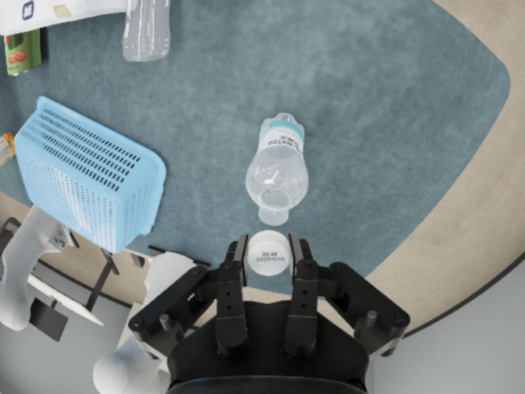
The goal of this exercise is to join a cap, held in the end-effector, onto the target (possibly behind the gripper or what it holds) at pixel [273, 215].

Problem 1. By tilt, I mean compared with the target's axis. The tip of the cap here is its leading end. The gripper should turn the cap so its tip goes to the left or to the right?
So the tip goes to the right.

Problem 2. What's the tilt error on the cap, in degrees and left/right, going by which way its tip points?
4° left

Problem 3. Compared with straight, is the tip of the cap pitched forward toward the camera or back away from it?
The tip is pitched back away from the camera.

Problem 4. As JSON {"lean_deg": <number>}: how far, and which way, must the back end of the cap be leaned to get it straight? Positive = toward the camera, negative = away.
{"lean_deg": -23}
